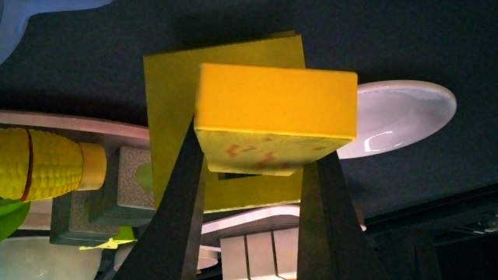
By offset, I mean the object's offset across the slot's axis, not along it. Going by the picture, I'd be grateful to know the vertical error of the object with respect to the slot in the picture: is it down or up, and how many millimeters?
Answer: Down, 1.4 mm
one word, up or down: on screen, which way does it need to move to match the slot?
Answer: up
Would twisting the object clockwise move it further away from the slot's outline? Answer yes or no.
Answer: Yes
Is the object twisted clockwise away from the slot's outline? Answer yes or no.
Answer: Yes
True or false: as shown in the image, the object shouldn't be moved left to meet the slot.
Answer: True
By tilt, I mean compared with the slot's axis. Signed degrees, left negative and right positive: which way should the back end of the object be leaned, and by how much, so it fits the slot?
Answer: -7°
